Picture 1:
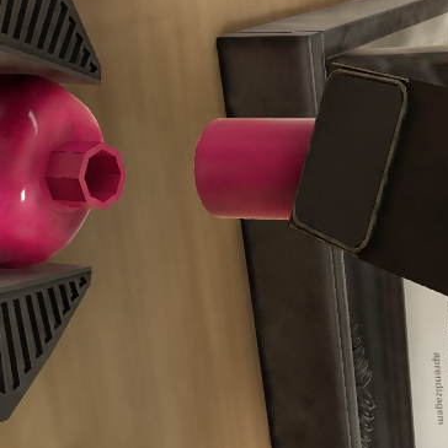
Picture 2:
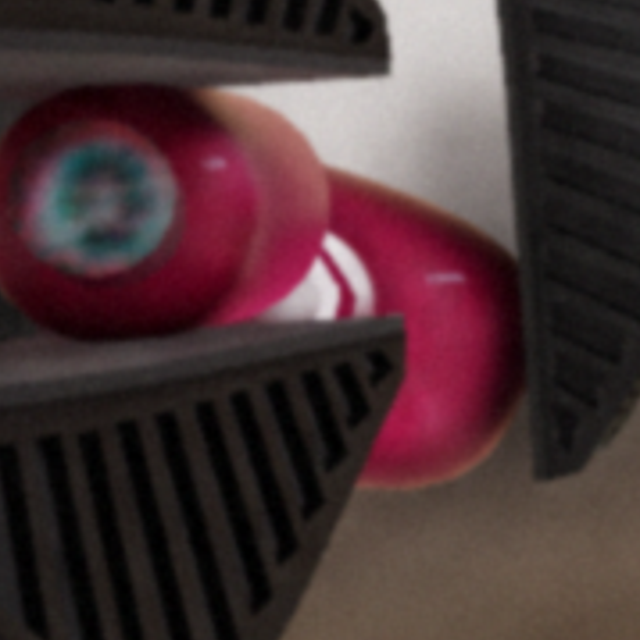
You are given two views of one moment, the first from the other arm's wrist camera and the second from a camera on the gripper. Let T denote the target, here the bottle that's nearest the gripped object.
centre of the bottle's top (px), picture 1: (103, 176)
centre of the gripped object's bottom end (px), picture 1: (218, 168)
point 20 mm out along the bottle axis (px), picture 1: (186, 180)
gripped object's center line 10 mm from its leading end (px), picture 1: (268, 169)
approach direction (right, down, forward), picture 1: [-0.92, -0.07, 0.38]
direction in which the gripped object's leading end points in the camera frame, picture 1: [-0.95, -0.03, 0.30]
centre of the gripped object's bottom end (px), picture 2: (207, 207)
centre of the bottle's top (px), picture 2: (257, 304)
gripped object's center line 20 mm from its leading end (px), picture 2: (156, 210)
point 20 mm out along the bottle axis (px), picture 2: (206, 295)
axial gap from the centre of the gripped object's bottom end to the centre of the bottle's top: 31.1 mm
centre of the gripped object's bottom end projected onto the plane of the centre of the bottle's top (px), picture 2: (286, 232)
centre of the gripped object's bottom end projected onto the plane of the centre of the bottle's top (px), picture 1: (82, 161)
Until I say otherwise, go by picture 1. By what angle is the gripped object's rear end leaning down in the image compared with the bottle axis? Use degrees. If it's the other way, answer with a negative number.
-2
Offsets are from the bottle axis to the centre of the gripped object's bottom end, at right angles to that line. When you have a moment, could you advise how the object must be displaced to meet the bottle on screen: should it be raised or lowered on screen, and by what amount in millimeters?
Lowered, 2.6 mm
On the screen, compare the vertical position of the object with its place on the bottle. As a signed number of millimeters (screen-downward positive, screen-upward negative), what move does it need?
+2.6 mm
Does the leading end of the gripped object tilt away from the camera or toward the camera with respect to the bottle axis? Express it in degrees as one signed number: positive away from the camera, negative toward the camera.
-5
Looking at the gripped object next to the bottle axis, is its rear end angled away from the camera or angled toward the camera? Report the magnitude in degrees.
away, 5°
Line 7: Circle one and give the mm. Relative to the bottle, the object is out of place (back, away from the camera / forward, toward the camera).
Forward, toward the camera, 6.1 mm
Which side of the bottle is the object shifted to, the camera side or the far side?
The camera side, 6.1 mm.
